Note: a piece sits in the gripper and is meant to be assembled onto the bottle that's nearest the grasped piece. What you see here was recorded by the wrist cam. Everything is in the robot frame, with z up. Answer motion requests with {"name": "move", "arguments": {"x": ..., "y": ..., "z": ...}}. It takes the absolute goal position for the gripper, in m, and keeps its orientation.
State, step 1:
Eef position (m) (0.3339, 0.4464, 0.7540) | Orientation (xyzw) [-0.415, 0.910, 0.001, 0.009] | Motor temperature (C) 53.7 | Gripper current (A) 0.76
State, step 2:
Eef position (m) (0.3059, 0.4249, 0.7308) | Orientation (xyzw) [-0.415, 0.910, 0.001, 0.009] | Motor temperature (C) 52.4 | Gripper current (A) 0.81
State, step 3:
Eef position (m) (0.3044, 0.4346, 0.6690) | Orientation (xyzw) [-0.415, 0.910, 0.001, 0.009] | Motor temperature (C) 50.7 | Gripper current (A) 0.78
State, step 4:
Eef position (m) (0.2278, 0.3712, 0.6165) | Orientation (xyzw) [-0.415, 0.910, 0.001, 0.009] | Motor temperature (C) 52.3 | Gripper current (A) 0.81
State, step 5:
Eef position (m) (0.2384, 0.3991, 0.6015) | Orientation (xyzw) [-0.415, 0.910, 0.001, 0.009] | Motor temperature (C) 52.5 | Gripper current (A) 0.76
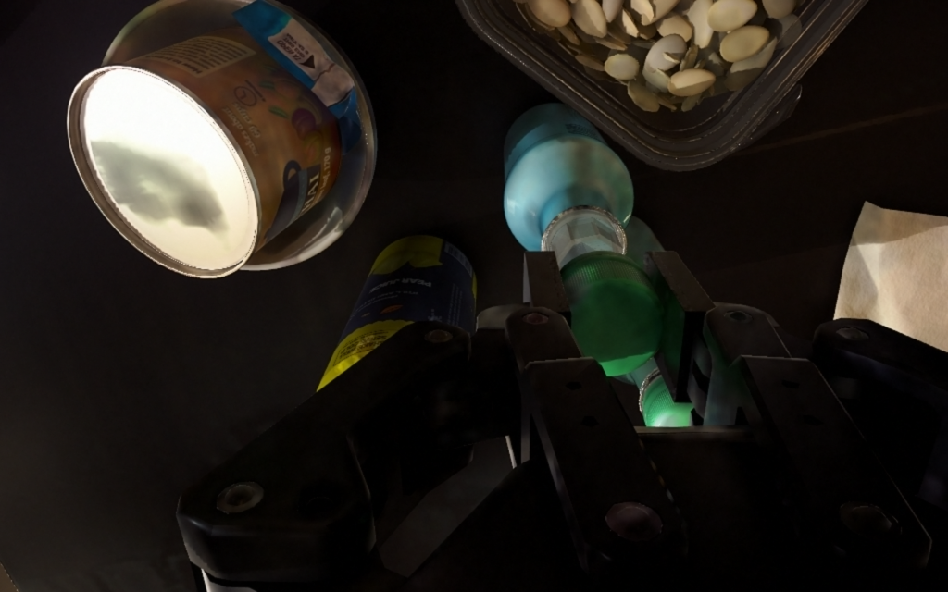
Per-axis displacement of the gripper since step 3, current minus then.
(-0.0660, -0.0355, -0.0675)
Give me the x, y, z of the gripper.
(0.2384, 0.3991, 0.6015)
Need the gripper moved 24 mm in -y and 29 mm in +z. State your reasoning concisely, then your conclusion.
Now at (0.2384, 0.3991, 0.6015)
Move by (0.0000, -0.0240, 0.0290)
x: 0.2384 + 0.0000 = 0.2384
y: 0.3991 - 0.0240 = 0.3751
z: 0.6015 + 0.0290 = 0.6305
=> {"name": "move", "arguments": {"x": 0.2384, "y": 0.3751, "z": 0.6305}}
